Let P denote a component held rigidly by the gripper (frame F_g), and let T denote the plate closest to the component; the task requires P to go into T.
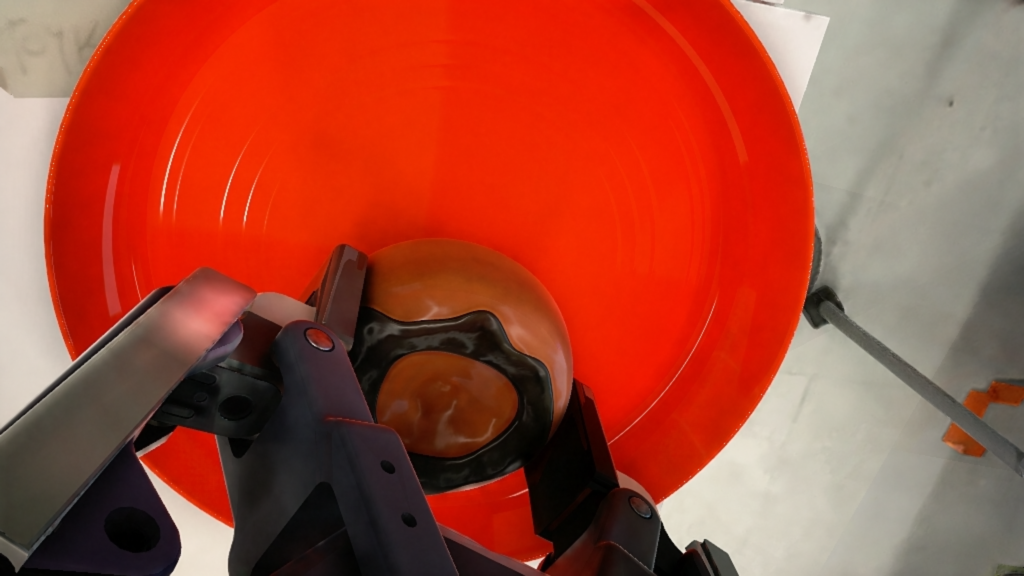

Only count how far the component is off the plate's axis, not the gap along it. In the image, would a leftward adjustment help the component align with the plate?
No
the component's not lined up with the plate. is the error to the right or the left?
to the left
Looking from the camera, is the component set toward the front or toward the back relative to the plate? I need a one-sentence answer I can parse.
It is set toward the back.
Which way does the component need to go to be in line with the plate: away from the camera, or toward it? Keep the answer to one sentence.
It needs to go toward the camera.
